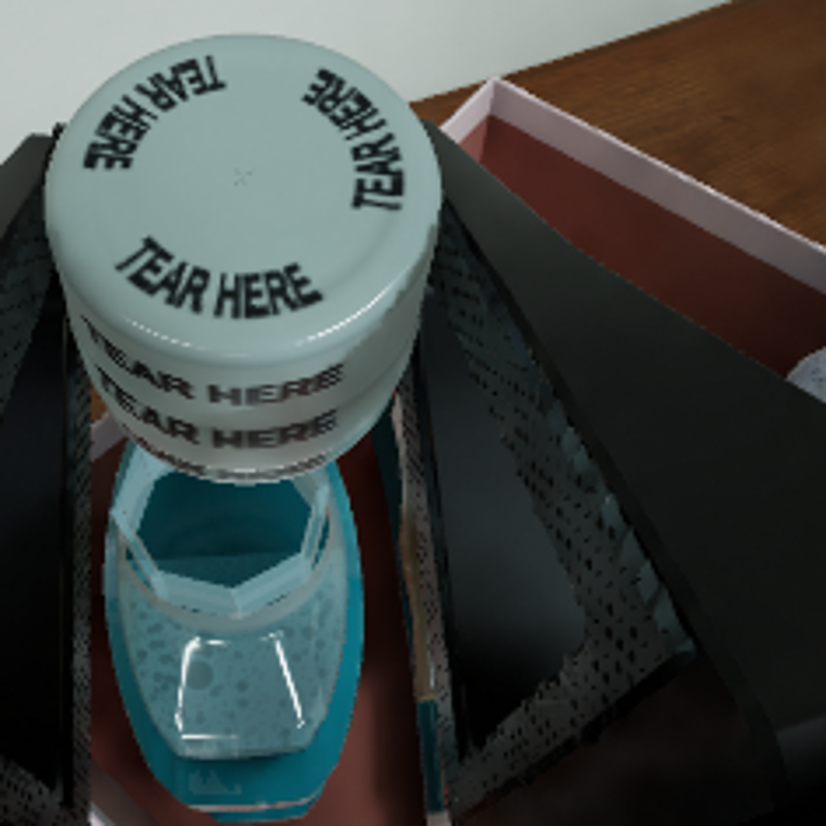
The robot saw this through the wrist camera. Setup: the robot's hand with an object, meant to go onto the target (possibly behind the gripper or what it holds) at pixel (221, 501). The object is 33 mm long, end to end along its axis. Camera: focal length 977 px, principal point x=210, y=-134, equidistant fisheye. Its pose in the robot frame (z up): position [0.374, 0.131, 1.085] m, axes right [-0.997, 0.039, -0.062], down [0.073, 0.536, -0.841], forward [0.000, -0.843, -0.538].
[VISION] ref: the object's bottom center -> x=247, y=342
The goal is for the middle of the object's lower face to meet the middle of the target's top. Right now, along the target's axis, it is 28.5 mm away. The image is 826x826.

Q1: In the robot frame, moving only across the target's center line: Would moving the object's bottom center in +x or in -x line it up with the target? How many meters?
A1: +x, 0.005 m
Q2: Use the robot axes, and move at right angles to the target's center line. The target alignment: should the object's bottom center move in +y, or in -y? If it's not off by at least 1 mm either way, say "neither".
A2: +y
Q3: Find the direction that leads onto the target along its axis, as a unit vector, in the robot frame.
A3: [0.00, 0.00, -1.00]
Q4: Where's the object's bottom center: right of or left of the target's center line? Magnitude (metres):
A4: Right, 0.005 m
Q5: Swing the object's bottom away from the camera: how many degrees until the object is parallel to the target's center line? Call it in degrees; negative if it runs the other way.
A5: -6
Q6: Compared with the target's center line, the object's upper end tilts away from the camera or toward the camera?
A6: Toward
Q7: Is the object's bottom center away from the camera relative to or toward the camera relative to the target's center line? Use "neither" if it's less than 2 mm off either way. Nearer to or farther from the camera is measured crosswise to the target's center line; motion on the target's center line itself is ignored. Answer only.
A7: Away
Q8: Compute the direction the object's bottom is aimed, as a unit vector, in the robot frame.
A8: [0.02, -0.10, -0.99]
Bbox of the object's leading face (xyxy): [94, 215, 401, 486]
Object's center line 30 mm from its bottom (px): x=242, y=191
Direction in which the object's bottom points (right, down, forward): [0.04, 0.78, 0.62]
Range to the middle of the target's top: 12.7 cm
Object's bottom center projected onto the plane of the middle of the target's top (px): x=254, y=448
